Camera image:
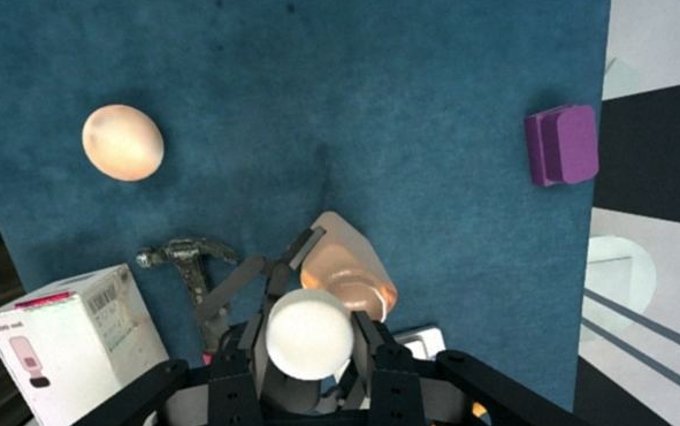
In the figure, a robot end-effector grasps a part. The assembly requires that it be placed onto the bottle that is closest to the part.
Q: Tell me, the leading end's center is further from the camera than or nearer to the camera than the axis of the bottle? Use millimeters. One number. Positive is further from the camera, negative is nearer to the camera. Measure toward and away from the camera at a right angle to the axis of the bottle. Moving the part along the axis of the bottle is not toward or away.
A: -3.8
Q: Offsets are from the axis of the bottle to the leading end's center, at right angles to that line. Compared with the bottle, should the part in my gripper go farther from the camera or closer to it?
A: It should go farther from the camera.
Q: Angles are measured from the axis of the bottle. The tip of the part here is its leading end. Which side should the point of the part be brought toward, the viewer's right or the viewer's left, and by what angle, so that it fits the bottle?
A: The viewer's right, 3°
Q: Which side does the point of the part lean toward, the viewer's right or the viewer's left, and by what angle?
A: The viewer's left, 3°
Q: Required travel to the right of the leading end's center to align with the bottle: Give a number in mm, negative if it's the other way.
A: 23.8
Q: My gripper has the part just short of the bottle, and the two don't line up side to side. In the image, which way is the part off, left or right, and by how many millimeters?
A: Left, 23.8 mm
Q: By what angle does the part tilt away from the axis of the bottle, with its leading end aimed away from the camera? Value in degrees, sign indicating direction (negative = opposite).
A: 1
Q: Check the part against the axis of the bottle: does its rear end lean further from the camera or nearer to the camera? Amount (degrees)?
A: 1° nearer
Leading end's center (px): [309, 326]
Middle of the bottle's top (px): [353, 311]
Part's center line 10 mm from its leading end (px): [309, 336]
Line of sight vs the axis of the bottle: 27°
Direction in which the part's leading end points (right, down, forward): [0.01, -0.27, 0.96]
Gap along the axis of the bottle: 19.7 mm
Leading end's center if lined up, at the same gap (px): [358, 329]
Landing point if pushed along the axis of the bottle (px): [310, 308]
